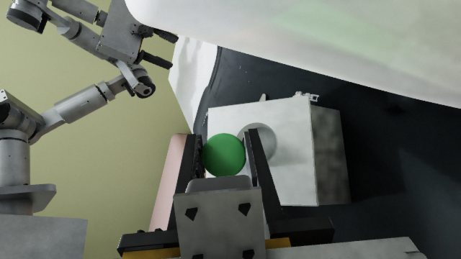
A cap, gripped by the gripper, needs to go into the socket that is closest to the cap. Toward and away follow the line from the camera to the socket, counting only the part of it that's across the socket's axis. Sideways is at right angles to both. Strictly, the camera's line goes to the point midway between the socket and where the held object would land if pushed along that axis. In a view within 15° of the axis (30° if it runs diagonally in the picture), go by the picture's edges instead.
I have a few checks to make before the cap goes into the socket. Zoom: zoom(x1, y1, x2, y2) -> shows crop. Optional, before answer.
zoom(160, 70, 310, 220)
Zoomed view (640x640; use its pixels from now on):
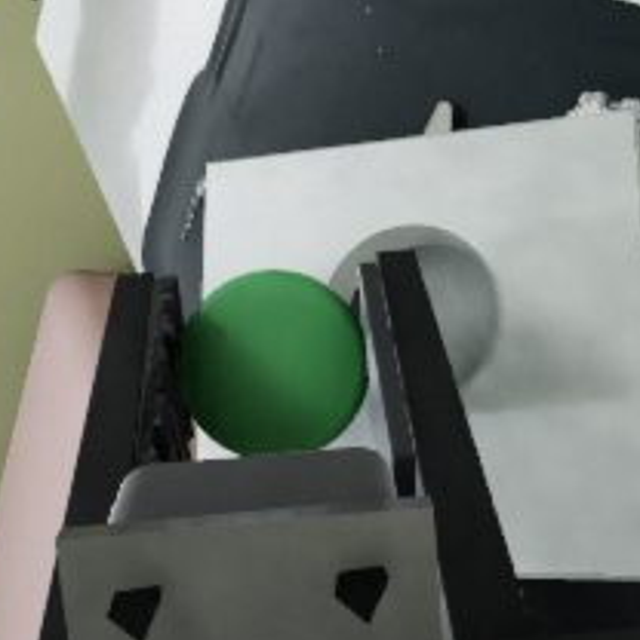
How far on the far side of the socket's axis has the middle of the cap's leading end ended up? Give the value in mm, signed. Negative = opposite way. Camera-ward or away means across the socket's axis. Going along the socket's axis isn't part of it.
14.9
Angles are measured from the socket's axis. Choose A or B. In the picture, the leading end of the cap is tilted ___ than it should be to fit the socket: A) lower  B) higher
B
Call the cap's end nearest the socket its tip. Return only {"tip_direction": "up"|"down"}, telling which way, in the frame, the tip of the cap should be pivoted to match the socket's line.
{"tip_direction": "down"}
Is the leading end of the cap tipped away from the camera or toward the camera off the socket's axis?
away
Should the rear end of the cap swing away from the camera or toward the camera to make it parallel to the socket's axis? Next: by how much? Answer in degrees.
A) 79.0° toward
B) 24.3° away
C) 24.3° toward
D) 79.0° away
B
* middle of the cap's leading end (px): (278, 354)
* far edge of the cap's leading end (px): (203, 314)
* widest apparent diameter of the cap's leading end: 170 px
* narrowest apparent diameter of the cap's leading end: 168 px
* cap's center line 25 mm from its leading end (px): (273, 366)
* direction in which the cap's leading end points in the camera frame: [0.01, 0.02, 1.00]
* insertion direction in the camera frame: [0.36, 0.24, 0.90]
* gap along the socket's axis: 10.5 mm
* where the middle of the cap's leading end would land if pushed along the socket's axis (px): (298, 362)
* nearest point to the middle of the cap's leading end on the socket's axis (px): (392, 301)
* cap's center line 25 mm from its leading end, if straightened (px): (222, 330)
